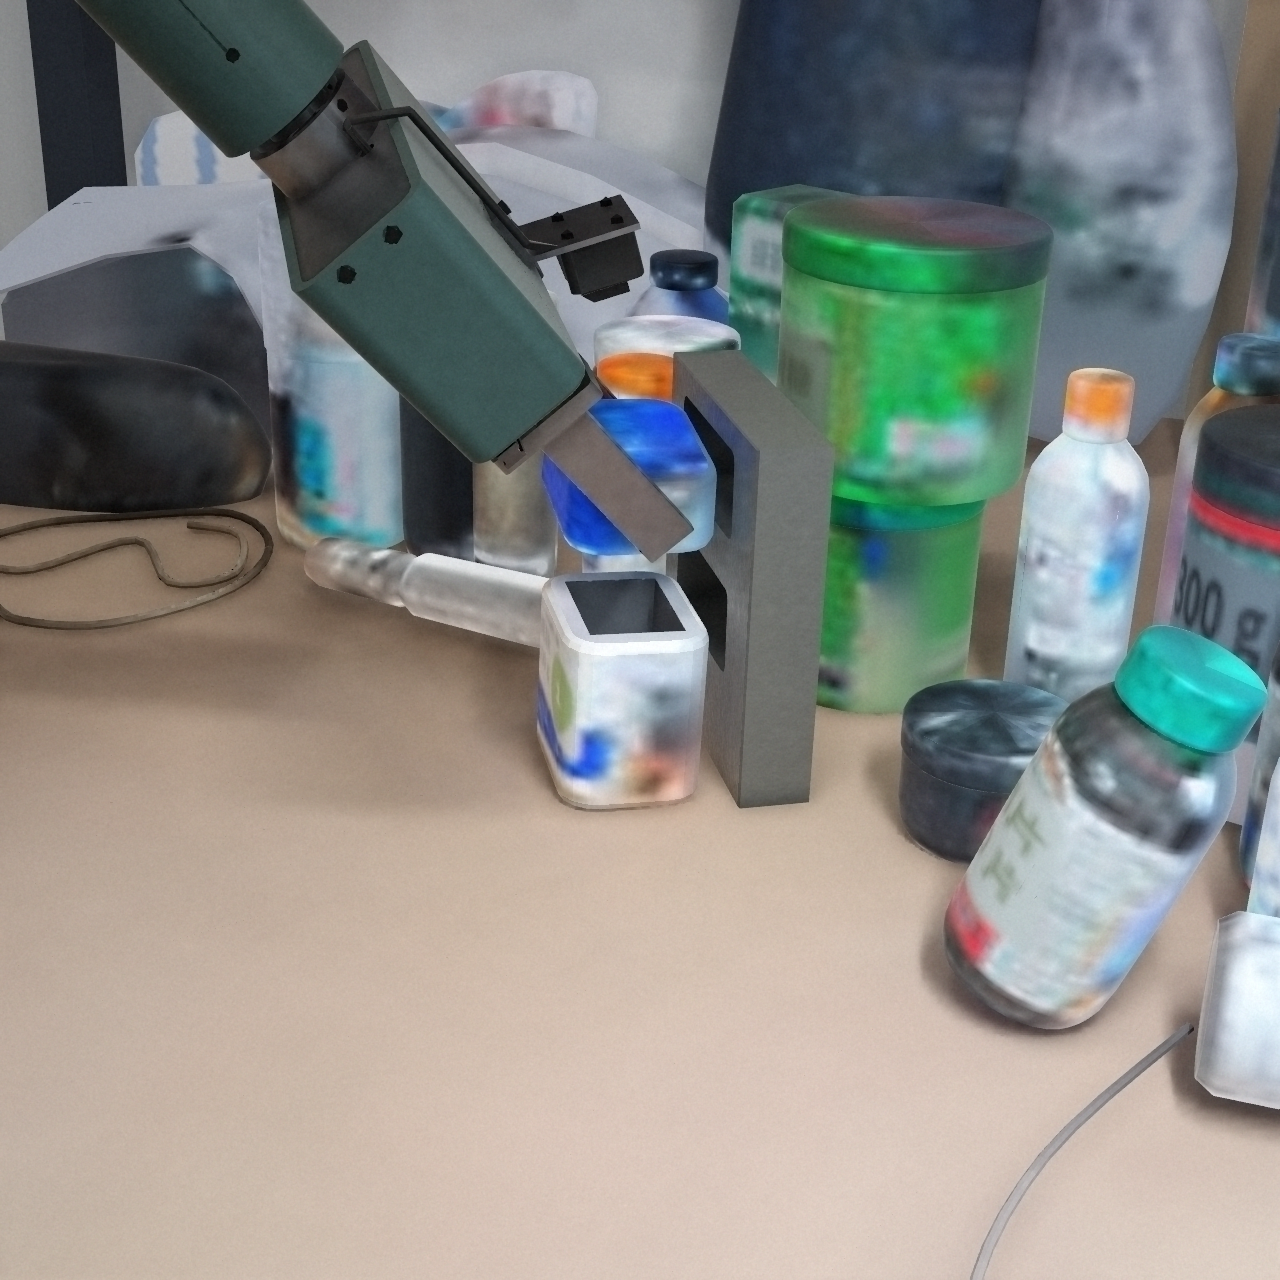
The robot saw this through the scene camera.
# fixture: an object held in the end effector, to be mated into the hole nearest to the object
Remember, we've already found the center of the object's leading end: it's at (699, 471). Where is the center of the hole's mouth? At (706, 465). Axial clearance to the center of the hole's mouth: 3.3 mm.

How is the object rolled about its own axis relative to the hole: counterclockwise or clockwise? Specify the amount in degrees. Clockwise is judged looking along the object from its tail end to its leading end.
8 degrees clockwise

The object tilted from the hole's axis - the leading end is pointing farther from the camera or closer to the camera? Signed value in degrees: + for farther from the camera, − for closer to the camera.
0

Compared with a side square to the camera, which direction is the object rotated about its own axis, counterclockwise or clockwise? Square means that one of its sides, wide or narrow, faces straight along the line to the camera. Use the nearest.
clockwise

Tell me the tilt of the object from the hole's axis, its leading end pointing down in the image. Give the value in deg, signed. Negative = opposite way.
-1

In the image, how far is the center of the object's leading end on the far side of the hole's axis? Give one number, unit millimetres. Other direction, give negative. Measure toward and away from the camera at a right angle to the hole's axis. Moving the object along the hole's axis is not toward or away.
-3.0

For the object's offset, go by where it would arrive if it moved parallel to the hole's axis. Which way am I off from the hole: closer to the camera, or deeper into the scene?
Closer to the camera.

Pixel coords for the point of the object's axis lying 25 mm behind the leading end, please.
(627, 475)

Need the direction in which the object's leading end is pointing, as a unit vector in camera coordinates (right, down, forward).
[0.97, -0.08, 0.21]

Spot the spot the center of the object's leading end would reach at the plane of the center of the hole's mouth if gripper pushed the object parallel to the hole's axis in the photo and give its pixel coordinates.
(709, 470)

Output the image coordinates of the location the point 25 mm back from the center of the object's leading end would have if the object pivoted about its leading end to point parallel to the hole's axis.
(627, 474)
